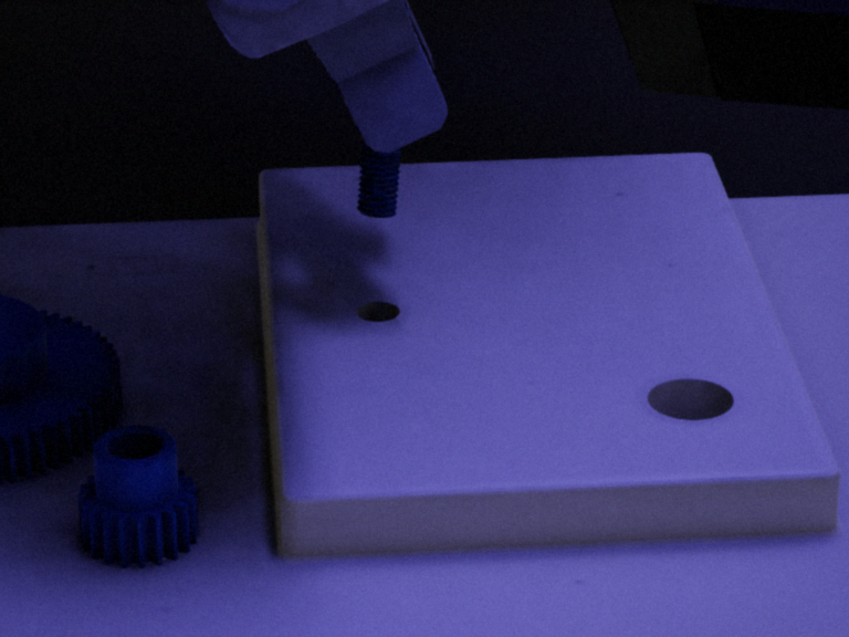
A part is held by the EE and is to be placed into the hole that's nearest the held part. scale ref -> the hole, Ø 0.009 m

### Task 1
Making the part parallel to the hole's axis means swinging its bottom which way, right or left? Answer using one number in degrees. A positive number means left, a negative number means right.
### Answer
-5
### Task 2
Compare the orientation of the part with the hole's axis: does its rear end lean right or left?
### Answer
Right
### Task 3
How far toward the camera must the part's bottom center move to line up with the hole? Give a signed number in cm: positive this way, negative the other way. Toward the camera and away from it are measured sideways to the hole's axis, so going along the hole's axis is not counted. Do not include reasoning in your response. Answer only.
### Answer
0.06
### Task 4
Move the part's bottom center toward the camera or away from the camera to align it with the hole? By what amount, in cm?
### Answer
Toward, 0.06 cm
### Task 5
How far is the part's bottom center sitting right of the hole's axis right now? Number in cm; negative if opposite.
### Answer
0.00
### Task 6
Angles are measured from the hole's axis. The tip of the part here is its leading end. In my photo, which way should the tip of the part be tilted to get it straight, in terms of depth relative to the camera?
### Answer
Away from the camera
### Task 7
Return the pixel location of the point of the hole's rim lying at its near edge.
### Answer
[378, 321]
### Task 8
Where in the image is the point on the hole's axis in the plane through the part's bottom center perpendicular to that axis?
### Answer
[376, 213]
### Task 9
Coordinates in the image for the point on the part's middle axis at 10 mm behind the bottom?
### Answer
[380, 165]
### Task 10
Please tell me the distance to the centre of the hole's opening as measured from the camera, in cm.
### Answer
61.6 cm
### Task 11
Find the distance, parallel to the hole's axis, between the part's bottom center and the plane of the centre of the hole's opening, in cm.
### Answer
2.26 cm
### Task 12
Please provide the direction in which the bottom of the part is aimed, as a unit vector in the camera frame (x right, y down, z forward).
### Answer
[-0.09, 0.94, 0.32]
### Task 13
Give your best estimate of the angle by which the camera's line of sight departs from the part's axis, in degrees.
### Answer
73°
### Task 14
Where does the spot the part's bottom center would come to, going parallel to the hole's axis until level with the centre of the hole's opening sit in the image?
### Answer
[377, 309]
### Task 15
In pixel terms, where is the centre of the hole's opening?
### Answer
[377, 311]
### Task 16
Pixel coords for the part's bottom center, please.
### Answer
[376, 212]
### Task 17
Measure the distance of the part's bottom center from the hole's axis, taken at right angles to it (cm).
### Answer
0.06 cm
